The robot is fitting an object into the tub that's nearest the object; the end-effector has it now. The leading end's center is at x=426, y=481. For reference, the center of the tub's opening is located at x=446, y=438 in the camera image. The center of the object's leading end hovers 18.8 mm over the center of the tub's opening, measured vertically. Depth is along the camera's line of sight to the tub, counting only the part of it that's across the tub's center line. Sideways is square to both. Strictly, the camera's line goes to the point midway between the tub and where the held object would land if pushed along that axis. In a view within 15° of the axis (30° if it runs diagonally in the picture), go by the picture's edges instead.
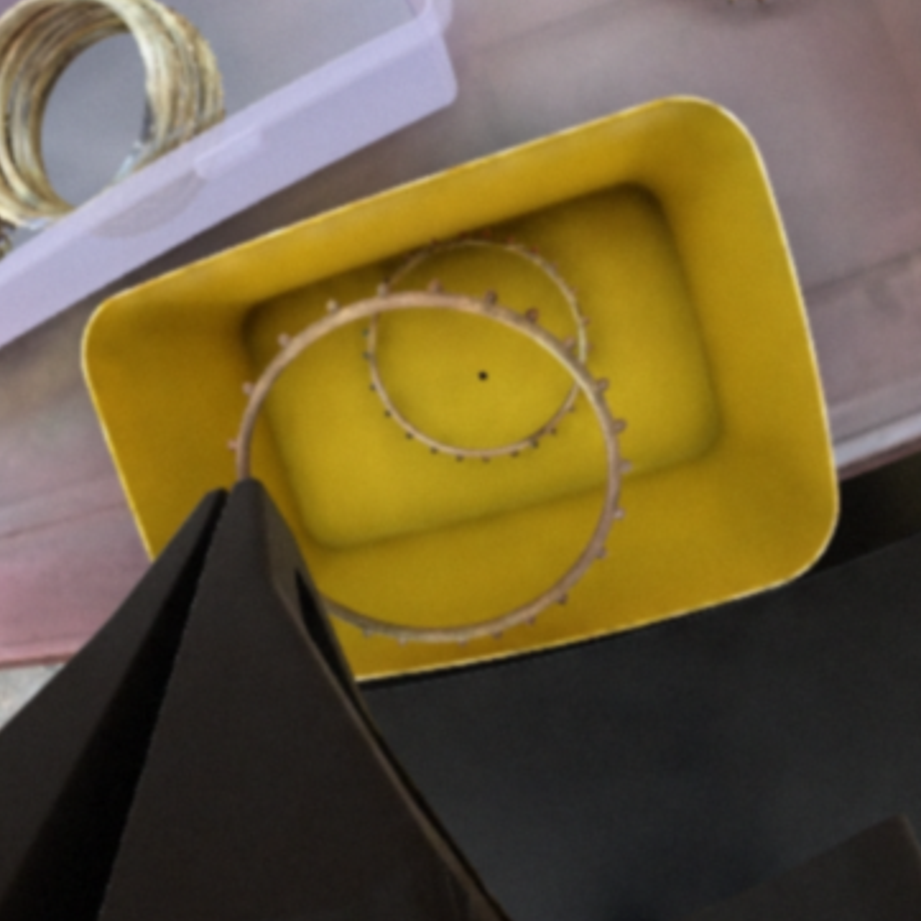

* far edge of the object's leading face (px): x=344, y=621
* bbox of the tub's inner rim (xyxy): [74, 85, 837, 689]
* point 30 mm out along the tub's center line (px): x=416, y=494
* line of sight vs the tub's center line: 16°
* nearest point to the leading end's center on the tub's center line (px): x=429, y=470
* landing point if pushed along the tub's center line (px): x=443, y=448
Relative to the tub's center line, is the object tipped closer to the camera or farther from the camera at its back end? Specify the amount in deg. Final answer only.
7° farther
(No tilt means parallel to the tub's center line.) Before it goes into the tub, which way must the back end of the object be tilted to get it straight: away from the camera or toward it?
The back end must be tilted 7° toward the camera.
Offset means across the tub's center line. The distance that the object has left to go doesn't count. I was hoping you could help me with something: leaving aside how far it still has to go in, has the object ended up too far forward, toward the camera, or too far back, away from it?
back
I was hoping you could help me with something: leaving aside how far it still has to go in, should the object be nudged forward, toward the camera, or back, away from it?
forward
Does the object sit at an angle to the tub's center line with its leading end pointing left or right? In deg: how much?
8° left
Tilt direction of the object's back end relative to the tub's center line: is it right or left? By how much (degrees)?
8° right
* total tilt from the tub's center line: 11°
